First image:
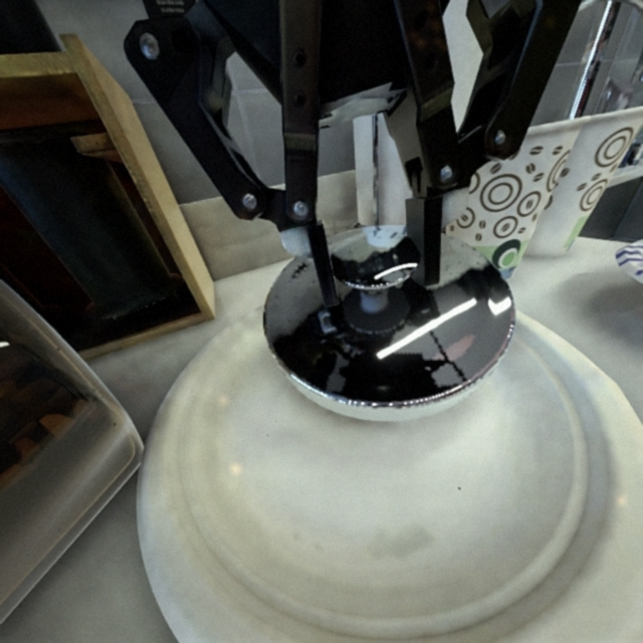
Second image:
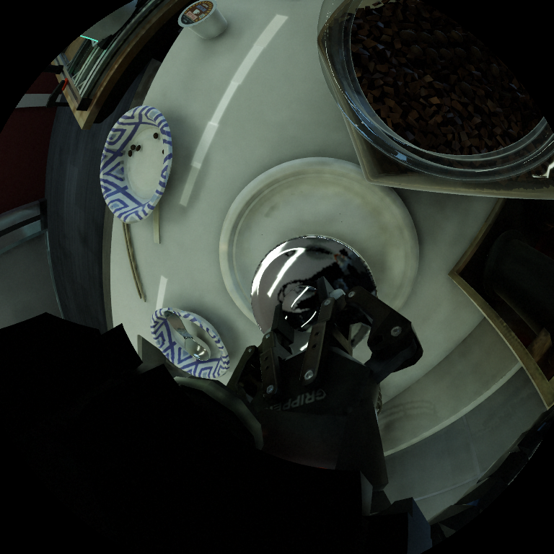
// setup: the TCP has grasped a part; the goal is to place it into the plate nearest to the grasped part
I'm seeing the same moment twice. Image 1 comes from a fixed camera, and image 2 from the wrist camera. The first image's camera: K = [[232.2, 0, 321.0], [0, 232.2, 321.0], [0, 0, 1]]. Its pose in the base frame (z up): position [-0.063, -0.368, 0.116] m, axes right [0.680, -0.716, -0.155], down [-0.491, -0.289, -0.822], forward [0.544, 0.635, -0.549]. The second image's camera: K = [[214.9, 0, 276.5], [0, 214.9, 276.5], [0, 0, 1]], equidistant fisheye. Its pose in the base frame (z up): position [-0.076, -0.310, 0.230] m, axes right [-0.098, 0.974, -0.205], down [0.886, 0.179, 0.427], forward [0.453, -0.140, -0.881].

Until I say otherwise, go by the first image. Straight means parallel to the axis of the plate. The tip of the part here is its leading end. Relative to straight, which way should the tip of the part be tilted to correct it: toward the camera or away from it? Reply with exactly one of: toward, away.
toward
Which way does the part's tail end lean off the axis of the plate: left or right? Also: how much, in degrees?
Left, 1°
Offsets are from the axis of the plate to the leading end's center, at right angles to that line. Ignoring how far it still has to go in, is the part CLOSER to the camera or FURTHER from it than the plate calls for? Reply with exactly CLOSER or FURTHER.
FURTHER
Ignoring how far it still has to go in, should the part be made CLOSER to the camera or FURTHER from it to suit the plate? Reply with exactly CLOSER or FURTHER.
CLOSER
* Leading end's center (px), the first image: [374, 307]
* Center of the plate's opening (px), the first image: [351, 357]
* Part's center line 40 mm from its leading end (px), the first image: [372, 251]
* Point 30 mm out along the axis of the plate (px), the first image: [346, 314]
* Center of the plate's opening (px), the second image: [318, 268]
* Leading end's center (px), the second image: [313, 299]
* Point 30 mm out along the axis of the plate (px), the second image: [317, 280]
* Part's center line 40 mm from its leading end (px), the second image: [304, 310]
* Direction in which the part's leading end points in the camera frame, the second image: [0.34, -0.15, 0.93]
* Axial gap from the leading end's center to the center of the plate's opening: 20 mm
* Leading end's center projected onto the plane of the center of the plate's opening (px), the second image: [314, 289]
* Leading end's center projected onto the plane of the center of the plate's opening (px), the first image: [375, 334]
